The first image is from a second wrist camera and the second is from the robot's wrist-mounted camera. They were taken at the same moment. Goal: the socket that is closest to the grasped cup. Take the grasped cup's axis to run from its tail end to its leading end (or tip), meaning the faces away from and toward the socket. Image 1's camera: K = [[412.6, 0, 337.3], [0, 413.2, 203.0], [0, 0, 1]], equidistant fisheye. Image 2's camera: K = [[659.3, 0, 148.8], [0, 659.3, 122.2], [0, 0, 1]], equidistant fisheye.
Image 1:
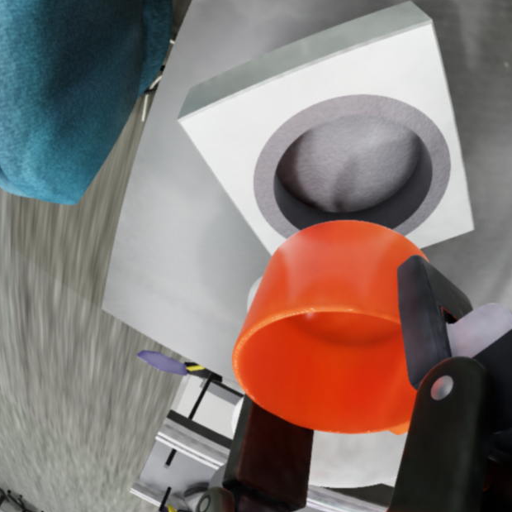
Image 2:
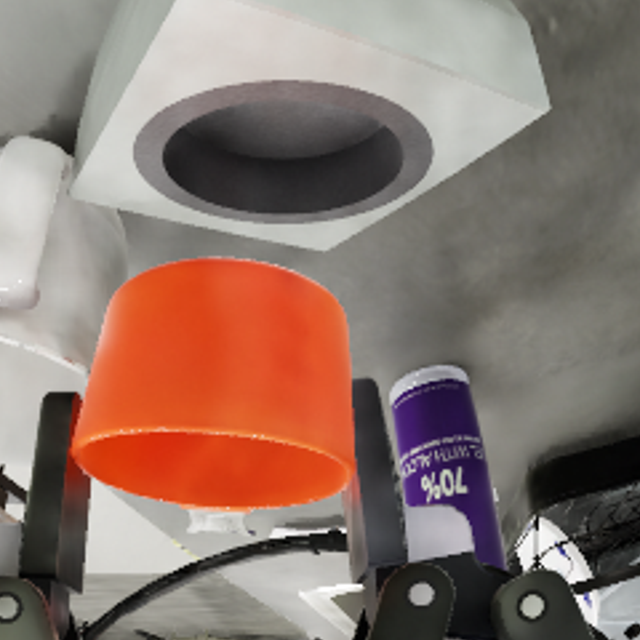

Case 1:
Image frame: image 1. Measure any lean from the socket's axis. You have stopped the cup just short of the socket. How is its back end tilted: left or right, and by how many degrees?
Left, 9°
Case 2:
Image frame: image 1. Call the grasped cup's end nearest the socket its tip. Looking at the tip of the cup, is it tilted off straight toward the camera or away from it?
Away
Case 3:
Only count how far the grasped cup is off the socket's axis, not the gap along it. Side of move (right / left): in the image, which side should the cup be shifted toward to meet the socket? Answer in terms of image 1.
Right
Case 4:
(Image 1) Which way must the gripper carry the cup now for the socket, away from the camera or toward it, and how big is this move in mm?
Toward the camera, 8 mm.
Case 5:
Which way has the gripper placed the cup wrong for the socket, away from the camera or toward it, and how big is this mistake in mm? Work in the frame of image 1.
Away from the camera, 8 mm.
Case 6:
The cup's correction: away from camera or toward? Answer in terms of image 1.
Toward the camera.
